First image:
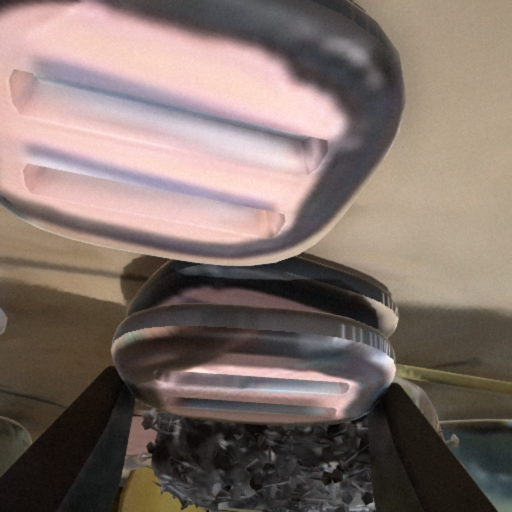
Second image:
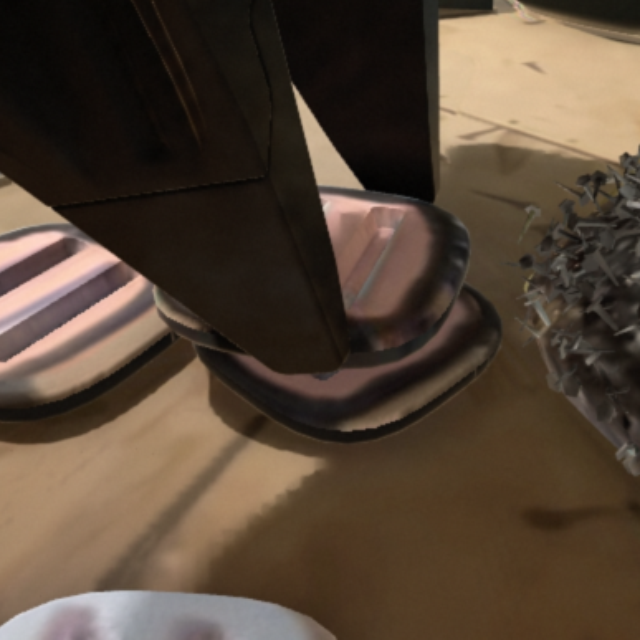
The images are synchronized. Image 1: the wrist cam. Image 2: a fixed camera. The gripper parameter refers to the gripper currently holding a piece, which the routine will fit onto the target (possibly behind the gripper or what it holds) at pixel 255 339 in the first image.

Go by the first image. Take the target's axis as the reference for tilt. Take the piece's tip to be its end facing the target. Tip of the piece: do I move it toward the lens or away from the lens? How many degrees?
Toward the lens, 2°

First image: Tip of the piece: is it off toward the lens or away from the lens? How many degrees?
Away from the lens, 2°

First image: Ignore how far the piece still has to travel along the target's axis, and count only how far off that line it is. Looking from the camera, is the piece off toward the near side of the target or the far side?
Near side
